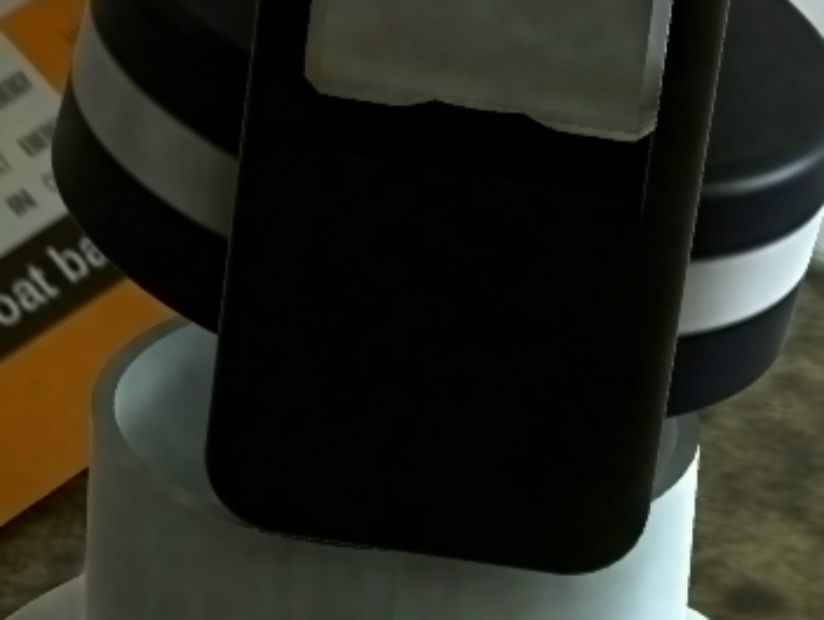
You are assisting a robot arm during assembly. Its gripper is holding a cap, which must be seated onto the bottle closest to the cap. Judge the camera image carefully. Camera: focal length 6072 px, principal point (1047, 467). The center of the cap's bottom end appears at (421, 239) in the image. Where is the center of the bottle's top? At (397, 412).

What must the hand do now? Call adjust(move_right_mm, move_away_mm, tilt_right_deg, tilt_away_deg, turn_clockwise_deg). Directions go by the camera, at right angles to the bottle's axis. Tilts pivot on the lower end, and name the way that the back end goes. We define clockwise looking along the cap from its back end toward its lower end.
adjust(-0.8, -7.4, -11, 1, 0)
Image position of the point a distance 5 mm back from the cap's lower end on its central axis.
(444, 155)
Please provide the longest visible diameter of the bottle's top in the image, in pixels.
606
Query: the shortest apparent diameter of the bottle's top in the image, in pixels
263
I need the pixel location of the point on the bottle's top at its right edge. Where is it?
(701, 430)
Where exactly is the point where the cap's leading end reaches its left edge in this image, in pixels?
(49, 151)
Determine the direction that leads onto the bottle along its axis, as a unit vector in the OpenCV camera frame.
[-0.10, 0.89, 0.44]
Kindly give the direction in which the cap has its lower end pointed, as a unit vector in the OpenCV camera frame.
[-0.28, 0.86, 0.43]
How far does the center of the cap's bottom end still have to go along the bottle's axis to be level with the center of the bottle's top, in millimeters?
7 mm
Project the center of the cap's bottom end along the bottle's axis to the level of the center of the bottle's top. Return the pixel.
(415, 352)
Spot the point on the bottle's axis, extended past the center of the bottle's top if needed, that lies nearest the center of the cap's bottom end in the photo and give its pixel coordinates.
(403, 297)
